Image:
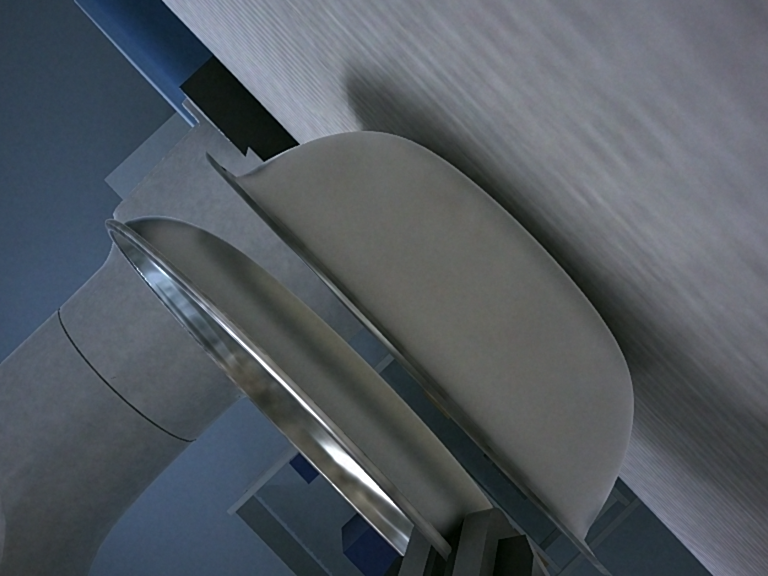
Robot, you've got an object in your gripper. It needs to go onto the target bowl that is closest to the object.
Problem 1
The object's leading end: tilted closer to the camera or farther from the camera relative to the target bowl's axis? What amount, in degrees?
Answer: 11.5° farther

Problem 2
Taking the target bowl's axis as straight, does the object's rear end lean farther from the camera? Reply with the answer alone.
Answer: No

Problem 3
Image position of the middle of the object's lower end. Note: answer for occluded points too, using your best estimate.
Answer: (354, 398)

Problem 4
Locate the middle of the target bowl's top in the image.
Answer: (398, 359)

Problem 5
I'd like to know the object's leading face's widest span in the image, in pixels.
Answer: 477

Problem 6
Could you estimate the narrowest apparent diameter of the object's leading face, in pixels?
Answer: 63

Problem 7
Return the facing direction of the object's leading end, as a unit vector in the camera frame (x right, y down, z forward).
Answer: [0.70, -0.67, 0.24]

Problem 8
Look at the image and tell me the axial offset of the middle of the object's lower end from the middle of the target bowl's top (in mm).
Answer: 14

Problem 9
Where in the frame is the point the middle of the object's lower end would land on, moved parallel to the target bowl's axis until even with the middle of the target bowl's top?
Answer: (396, 358)

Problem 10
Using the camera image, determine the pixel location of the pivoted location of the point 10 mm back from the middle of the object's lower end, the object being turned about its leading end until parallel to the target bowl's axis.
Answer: (325, 427)
